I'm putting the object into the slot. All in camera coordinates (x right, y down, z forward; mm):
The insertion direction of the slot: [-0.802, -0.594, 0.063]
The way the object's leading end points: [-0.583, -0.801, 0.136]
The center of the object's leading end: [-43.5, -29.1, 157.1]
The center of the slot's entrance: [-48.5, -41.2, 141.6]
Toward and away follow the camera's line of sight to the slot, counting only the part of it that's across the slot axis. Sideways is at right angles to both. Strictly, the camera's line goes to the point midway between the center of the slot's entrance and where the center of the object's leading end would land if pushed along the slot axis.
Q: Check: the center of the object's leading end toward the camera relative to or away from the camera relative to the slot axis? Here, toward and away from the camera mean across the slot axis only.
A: away
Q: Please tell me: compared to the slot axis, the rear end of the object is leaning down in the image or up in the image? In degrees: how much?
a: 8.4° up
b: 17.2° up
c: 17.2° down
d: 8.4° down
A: c
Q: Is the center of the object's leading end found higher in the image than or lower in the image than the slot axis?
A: lower
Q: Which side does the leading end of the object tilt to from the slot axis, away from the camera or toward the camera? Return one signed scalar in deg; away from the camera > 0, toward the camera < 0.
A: 4.7
